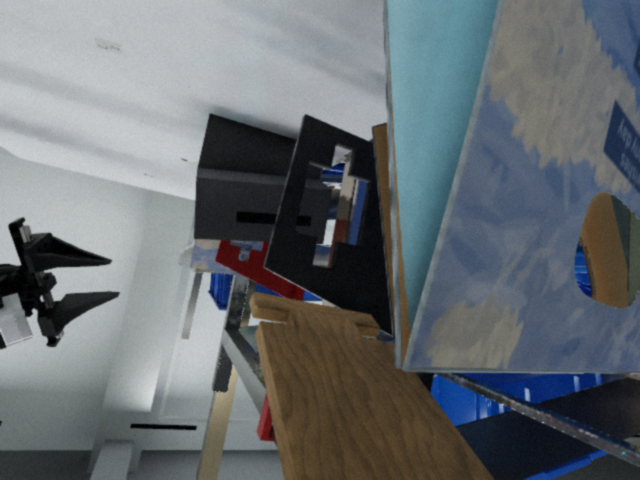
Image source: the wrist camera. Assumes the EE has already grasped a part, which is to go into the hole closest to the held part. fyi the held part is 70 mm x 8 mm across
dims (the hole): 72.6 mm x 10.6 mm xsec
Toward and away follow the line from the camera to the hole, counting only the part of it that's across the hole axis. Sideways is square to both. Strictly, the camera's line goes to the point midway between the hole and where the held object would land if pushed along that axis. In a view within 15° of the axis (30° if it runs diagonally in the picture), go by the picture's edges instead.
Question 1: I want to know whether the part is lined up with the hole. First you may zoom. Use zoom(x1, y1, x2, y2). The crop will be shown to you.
zoom(80, 100, 460, 480)
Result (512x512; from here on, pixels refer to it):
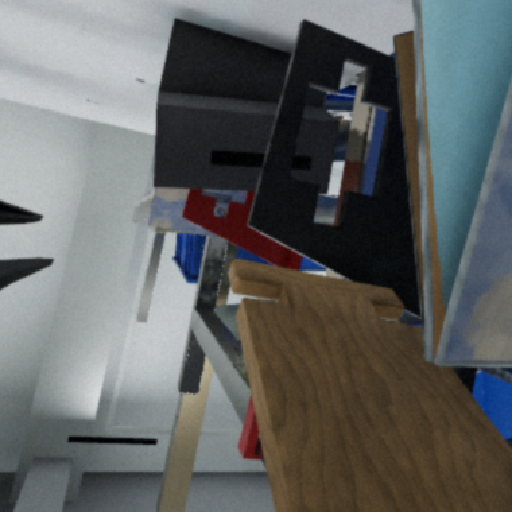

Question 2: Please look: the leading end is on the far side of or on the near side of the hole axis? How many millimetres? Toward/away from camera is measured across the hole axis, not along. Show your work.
Leading end at [315, 281], hole at [262, 160]
Gap along the axis ≈ 170.7 mm
Pushed straight in, it lands at [251, 152]
Its miss has a component of 12.3 px to the near side
Scale that way ≈ 1.33 px/mm
Offset = 12.3 / 1.33 = 9.2 mm
=> 9.2 mm to the near side

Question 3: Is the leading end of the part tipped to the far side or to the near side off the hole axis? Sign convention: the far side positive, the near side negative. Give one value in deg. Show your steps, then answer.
Leading end at [315, 281]
50 mm back along its center line: [358, 369]
If it were straight, that would be at [358, 369]
The difference has a component of 0.1 px to the far side
At about 2.4 px/mm, that's 0.1 / 2.4 = 0.0 mm
Its back end leans asin(0.0 / 50) = 0° that way
=> 0

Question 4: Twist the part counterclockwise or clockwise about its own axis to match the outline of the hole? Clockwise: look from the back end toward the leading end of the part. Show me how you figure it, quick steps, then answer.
Across its leading end, its midline runs from [229, 265] to [389, 295]
Matched to the hole, that would run from [225, 283] to [395, 280]
So it's rolled about 12° clockwise
=> Counterclockwise
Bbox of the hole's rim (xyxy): [210, 150, 312, 170]
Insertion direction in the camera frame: [-0.28, -0.37, 0.89]
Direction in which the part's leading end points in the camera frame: [-0.28, -0.36, 0.89]
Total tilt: 0 degrees
